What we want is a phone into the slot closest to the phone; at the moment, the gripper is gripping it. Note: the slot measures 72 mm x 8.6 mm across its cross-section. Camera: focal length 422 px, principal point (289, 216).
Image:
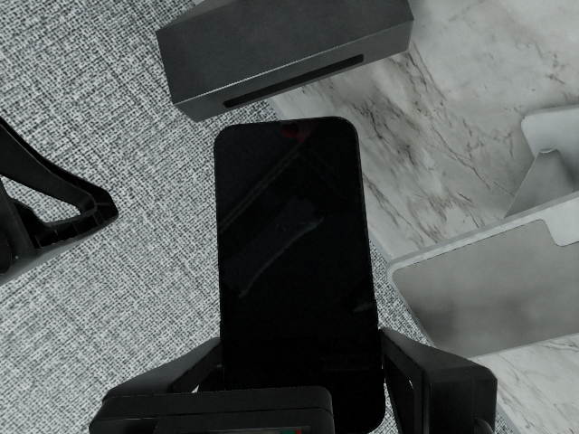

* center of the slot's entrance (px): (292, 82)
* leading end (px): (284, 122)
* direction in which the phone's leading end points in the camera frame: [-0.07, -0.98, 0.17]
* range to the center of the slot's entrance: 21.8 cm
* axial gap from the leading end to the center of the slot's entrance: 16 mm
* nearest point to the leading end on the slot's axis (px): (301, 112)
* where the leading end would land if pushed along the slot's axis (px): (275, 92)
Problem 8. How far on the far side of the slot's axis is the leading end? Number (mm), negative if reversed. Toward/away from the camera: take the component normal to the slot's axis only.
+6
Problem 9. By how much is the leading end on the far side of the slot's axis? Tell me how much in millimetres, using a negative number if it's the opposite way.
+6
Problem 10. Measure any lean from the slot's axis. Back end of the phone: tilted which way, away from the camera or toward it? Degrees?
Toward the camera, 2°
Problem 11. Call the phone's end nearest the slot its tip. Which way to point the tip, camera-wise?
Toward the camera.
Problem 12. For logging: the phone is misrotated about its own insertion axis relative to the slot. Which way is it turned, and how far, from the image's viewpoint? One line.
clockwise 8 degrees
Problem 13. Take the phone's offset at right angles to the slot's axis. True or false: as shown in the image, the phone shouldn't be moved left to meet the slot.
True
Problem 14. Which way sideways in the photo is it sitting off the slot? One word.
left
